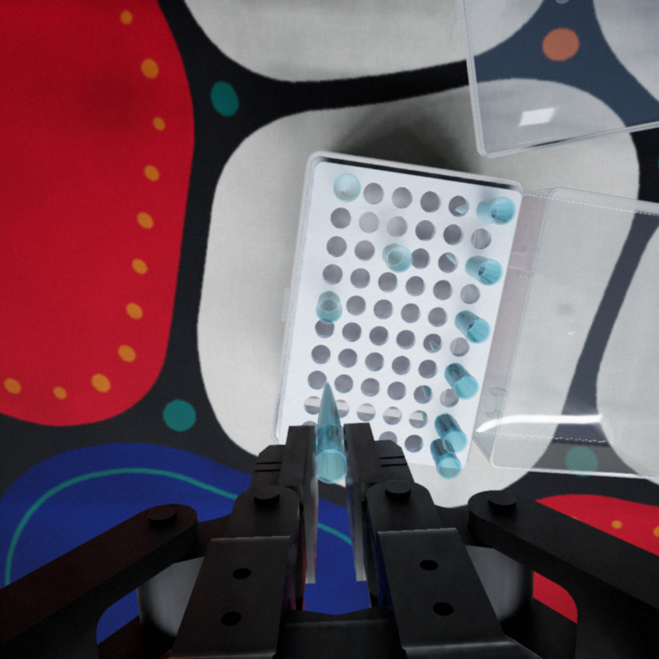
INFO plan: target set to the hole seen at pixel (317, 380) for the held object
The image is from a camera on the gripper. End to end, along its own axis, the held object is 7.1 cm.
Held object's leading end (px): (327, 383)
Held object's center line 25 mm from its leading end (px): (328, 405)
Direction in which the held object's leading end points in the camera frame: [-0.02, -0.19, 0.98]
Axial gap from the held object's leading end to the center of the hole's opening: 17 mm
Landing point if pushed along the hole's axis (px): (326, 370)
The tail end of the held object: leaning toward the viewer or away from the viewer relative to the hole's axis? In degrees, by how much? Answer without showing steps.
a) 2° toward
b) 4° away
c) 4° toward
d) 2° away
a
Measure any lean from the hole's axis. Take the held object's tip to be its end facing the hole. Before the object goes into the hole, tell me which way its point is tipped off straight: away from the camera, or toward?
Away
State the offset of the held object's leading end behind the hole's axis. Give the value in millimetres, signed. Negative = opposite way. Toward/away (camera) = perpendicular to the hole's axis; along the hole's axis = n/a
-4
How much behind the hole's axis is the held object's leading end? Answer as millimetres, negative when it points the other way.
-4
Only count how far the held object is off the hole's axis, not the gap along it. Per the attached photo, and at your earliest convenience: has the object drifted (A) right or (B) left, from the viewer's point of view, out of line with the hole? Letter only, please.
A
